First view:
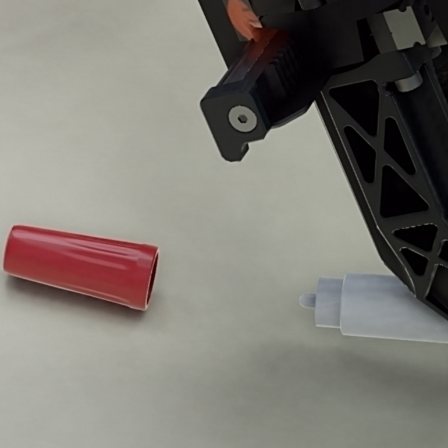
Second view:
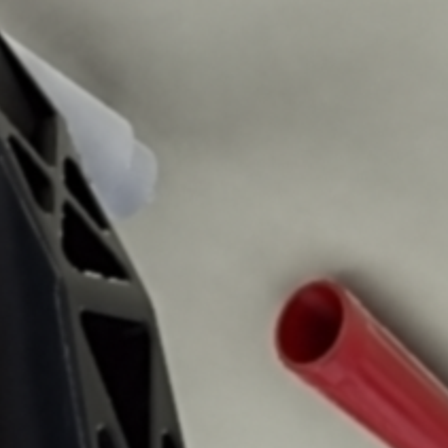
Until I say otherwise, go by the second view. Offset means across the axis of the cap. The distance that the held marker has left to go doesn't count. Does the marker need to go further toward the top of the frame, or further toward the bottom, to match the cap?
Further toward the top
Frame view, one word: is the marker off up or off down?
down
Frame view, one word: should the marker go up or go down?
up
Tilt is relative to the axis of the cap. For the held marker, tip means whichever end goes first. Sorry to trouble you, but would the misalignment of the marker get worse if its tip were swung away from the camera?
Yes
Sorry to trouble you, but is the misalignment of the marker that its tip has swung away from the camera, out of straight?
Yes
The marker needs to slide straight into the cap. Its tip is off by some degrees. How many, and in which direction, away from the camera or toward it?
8 degrees, away from the camera.
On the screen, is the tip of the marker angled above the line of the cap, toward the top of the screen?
Yes
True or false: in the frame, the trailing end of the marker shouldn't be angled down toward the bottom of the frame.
True
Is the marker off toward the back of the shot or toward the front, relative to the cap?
Toward the front
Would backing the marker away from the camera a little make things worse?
No
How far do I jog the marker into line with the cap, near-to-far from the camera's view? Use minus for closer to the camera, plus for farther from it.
+3 mm
